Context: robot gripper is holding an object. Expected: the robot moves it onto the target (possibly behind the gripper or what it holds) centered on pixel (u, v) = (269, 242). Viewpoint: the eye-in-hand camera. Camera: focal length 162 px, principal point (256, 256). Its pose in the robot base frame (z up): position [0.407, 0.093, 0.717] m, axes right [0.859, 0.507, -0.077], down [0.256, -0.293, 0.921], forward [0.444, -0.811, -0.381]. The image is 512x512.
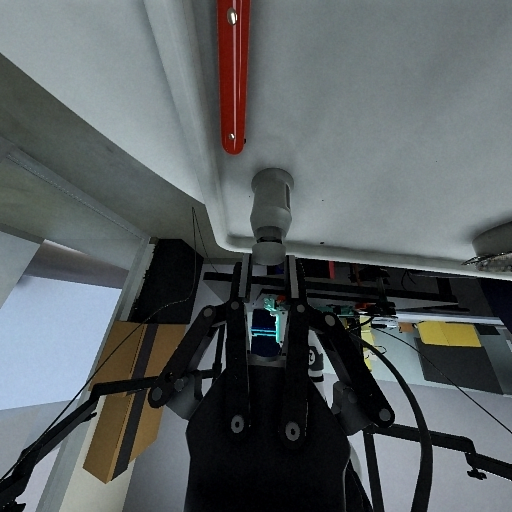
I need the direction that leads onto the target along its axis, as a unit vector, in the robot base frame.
[0.00, 0.00, -1.00]

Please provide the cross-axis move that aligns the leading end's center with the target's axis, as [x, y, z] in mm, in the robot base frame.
[1.9, -2.5, 0.0]

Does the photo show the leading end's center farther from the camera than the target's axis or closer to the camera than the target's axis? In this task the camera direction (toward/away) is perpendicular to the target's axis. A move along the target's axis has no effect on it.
Closer

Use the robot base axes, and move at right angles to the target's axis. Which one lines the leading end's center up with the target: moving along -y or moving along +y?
-y

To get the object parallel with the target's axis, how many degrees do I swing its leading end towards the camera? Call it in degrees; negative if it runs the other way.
0
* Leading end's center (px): (268, 249)
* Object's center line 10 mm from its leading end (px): (268, 260)
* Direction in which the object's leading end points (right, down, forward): [0.06, -0.92, 0.38]
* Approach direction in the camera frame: [0.08, -0.92, 0.38]
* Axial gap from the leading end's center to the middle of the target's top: 9 mm
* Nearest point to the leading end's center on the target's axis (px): (269, 251)
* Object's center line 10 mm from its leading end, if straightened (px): (268, 260)
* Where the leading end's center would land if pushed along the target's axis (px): (269, 240)
